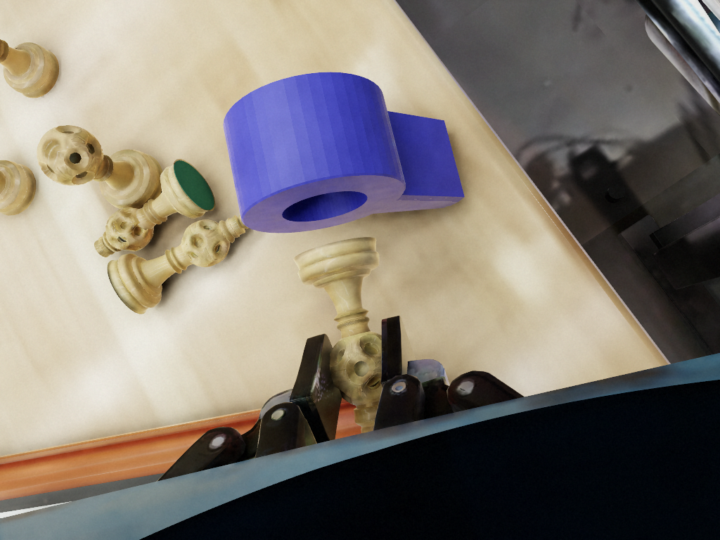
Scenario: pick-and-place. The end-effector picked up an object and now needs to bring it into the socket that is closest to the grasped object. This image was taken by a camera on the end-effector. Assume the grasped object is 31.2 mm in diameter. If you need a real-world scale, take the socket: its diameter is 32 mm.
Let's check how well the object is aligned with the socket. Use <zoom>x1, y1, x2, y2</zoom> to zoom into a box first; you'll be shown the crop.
<zoom>160, 110, 480, 430</zoom>
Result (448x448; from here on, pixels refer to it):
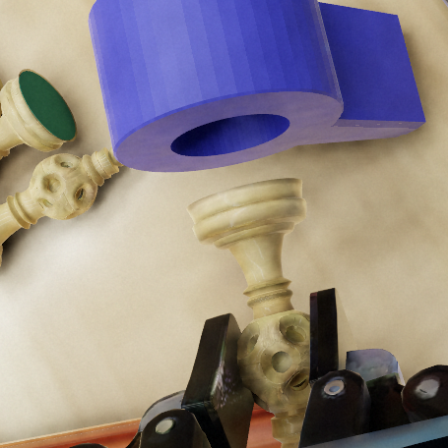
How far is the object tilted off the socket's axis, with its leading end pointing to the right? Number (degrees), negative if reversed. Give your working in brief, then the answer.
Leading end at (244, 196)
50 mm back along its center line: (291, 384)
If it were straight, that would be at (286, 385)
The difference has a component of 4.5 px to the right
At about 3.95 px/mm, that's 4.5 / 3.95 = 1.1 mm
Its rear end leans asin(1.1 / 50) = 1° that way, so its leading end points to the left
Answer: -1
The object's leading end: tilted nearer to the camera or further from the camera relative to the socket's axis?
Nearer
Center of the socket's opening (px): (230, 136)
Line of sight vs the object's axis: 80°
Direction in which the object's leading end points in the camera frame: [-0.24, -0.96, 0.13]
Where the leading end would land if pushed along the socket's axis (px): (231, 138)
